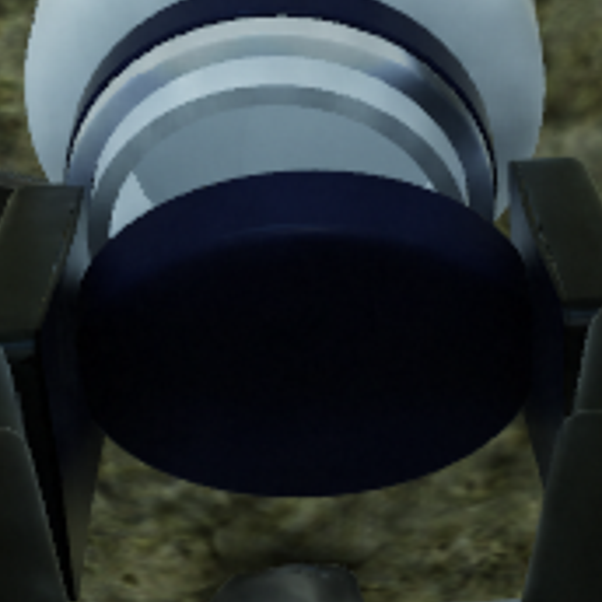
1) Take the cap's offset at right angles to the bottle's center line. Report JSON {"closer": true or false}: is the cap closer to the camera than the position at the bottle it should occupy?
{"closer": false}

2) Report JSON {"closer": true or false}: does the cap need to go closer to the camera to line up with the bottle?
{"closer": true}

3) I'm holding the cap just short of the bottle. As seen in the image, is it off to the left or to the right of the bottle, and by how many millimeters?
To the right, 2.4 mm

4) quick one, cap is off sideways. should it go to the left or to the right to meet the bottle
to the left

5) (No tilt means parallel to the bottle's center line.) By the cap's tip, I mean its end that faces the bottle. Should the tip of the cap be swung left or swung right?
It should be swung right.

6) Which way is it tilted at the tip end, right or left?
left

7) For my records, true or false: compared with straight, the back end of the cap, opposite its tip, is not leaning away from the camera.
False
